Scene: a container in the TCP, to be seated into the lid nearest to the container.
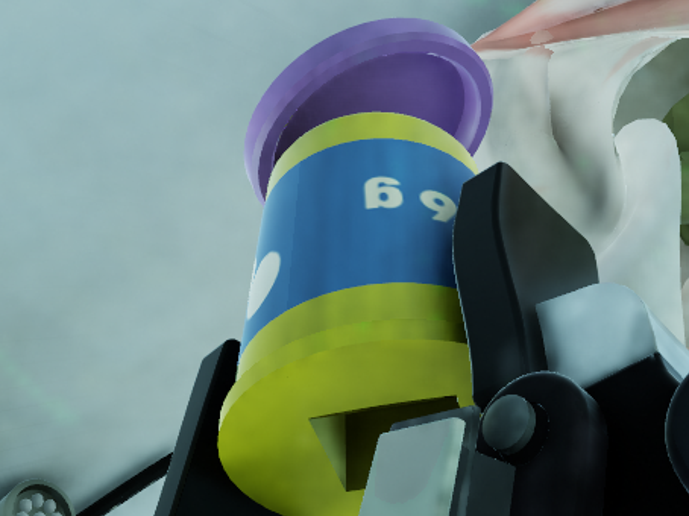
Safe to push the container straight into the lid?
No. Tilt the container's back end 18° right and 11° to the far side, pivoting on its leading end. Move the container 5.2 mm right and 5.4 mm to the far side. Then slide it straight in.
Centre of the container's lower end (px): [374, 192]
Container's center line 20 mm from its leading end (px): [378, 282]
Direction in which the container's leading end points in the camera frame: [-0.03, -0.61, 0.79]
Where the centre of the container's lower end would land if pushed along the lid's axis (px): [347, 143]
